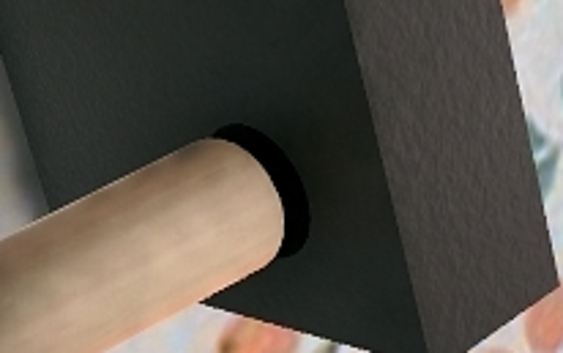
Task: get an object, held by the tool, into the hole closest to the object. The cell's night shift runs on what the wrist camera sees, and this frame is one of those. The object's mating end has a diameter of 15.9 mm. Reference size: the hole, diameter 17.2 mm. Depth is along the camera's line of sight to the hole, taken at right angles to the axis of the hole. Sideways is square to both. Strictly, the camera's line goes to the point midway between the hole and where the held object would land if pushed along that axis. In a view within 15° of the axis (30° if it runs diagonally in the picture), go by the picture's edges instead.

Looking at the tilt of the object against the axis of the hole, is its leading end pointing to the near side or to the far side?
near side

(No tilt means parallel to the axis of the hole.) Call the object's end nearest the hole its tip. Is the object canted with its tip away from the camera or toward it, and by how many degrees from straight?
Tip toward the camera, 4°

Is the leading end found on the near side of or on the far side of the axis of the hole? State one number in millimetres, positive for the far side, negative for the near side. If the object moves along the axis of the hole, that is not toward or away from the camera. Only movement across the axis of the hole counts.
-3.2

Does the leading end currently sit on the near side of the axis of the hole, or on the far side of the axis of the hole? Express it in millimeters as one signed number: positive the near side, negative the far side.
+3.2

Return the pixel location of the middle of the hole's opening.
[254, 191]

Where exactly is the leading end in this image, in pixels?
[254, 190]

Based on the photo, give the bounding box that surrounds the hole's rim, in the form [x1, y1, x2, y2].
[205, 123, 309, 258]

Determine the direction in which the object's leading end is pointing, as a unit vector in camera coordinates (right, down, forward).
[0.85, -0.37, 0.38]

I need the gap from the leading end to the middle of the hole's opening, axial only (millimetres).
2.3 mm

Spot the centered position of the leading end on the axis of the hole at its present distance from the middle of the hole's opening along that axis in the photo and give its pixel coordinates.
[240, 198]

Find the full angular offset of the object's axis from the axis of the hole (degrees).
4°
